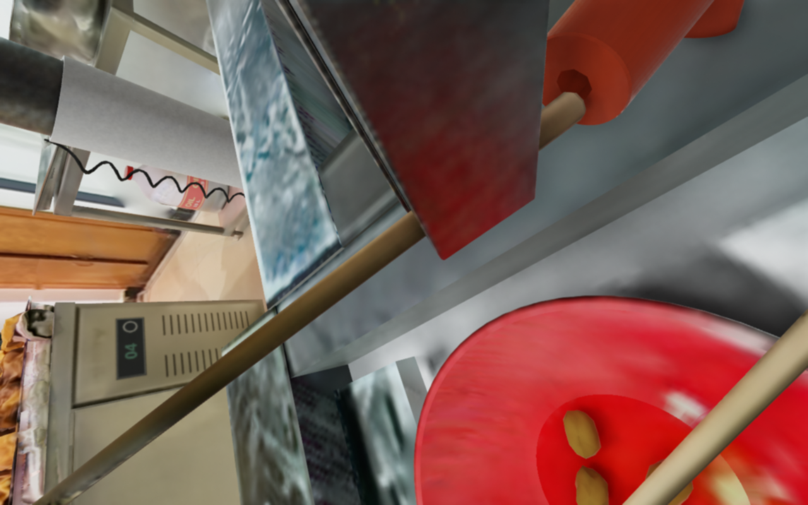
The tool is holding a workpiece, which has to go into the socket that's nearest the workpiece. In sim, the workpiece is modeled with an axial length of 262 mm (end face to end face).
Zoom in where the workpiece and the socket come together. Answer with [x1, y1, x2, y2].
[520, 40, 630, 150]
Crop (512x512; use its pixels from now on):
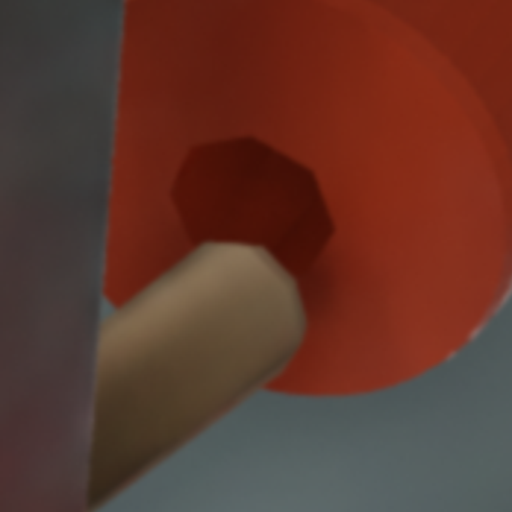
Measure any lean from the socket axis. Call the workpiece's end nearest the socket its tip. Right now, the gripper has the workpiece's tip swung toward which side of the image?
Right
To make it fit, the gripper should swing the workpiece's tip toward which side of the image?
Left
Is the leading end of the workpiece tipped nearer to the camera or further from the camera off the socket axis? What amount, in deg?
Nearer, 7.1°
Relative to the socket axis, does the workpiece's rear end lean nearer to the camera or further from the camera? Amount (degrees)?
Further, 7.1°
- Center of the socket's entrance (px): [249, 210]
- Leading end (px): [266, 290]
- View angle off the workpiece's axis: 60.7°
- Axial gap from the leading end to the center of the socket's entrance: 2.4 mm
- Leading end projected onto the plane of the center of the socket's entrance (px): [300, 249]
